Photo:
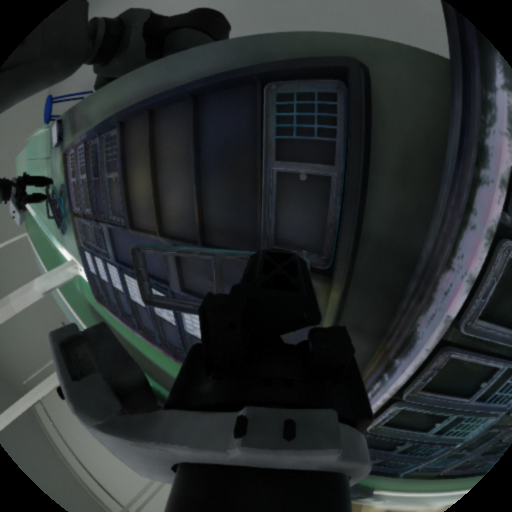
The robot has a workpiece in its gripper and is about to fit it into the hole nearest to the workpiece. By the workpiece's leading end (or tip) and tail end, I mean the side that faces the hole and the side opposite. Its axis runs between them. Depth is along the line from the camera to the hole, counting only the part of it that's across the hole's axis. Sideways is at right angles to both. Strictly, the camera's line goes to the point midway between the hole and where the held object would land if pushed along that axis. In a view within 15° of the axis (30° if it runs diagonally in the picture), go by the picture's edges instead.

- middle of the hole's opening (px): [228, 286]
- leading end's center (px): [213, 282]
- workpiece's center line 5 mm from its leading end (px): [211, 286]
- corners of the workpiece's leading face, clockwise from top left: [134, 241], [309, 255], [299, 320], [147, 299]
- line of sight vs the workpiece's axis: 37°
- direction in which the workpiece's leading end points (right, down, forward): [0.14, -0.42, 0.90]
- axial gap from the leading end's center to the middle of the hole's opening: 37.1 mm
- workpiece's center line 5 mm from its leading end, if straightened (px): [209, 285]
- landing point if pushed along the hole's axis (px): [239, 262]

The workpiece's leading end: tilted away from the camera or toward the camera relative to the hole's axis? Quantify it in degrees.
away, 13°

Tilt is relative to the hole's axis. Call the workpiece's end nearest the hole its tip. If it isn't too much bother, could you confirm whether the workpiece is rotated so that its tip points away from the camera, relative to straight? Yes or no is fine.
Yes

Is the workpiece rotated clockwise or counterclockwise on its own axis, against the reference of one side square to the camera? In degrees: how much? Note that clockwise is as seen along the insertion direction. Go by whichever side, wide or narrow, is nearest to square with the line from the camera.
counterclockwise, 29°

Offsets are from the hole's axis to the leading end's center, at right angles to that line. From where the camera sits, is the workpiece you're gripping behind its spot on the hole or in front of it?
In front

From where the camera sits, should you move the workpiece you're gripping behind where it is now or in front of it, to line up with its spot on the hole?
Behind

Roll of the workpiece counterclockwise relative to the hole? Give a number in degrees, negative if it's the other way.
-1

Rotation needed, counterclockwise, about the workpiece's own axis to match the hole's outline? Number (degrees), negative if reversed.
1

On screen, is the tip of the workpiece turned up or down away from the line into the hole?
up

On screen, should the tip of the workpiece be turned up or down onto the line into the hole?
down
